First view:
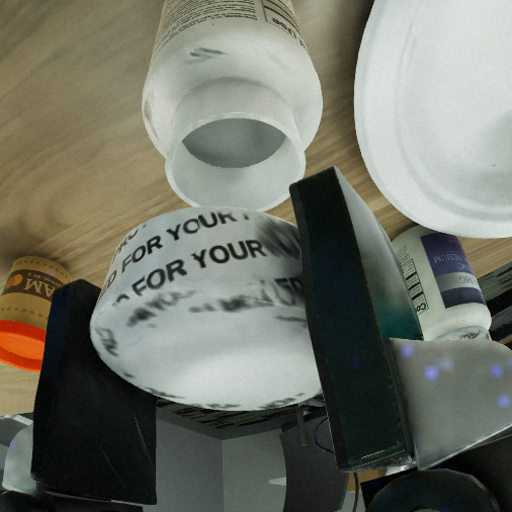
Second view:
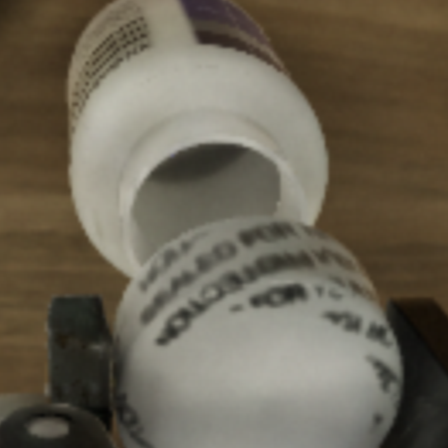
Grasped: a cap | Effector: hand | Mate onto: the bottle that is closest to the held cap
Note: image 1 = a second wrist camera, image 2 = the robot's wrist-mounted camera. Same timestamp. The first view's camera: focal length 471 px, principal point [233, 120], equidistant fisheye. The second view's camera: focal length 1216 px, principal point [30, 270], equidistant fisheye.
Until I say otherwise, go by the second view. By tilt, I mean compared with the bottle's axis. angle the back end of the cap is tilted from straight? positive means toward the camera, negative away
-7°
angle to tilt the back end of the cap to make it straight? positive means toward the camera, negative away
+7°
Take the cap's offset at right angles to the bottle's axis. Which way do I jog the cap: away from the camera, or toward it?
toward
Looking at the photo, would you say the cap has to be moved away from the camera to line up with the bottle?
No
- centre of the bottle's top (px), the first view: [235, 170]
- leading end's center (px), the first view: [227, 281]
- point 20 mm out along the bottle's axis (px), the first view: [239, 242]
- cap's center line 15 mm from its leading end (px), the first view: [220, 356]
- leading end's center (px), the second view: [246, 328]
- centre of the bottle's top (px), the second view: [215, 224]
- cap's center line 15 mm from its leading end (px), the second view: [263, 395]
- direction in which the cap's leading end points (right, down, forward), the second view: [-0.01, -0.54, 0.84]
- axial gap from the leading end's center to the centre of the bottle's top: 29.9 mm
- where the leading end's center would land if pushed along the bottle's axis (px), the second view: [220, 241]
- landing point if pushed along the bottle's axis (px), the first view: [223, 163]
